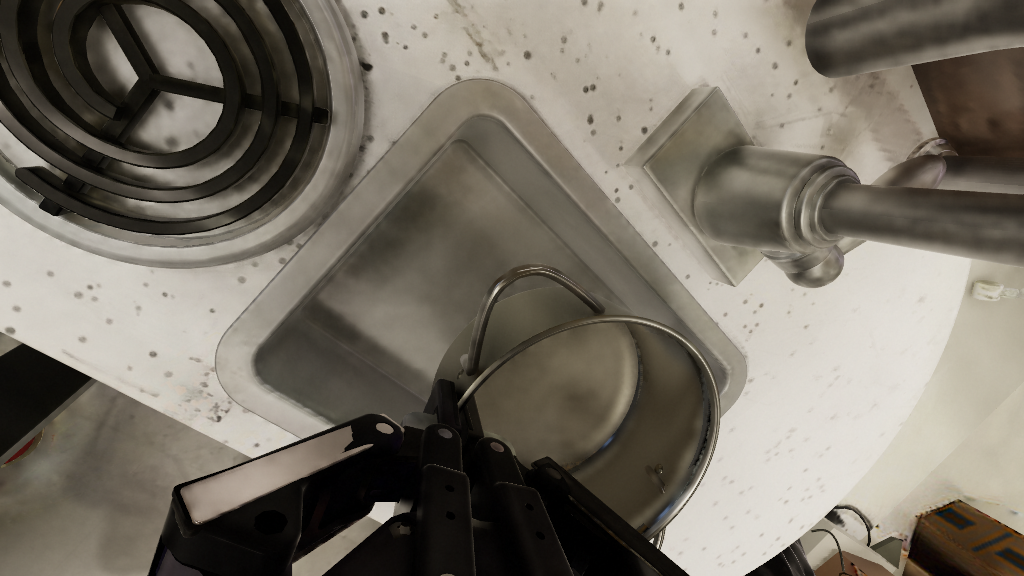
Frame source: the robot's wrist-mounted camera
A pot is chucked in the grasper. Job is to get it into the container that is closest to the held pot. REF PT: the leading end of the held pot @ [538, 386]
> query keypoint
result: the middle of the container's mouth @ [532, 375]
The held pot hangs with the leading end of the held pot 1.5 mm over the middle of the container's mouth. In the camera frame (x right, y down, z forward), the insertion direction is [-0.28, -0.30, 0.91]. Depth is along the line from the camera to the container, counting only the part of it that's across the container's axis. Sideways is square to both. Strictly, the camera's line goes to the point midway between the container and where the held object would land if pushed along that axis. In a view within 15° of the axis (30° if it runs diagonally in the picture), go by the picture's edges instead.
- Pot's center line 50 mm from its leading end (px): [576, 444]
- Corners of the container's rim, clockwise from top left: [483, 101], [735, 380], [564, 558], [239, 369]
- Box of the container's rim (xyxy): [239, 101, 735, 558]
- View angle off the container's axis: 34°
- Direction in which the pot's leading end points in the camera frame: [-0.28, -0.31, 0.91]
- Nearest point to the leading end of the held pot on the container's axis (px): [533, 377]
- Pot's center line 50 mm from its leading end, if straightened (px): [576, 443]
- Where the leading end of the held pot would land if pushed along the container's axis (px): [537, 385]

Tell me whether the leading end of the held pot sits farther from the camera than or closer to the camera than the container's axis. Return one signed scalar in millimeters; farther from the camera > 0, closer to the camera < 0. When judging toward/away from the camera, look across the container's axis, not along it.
+7.0
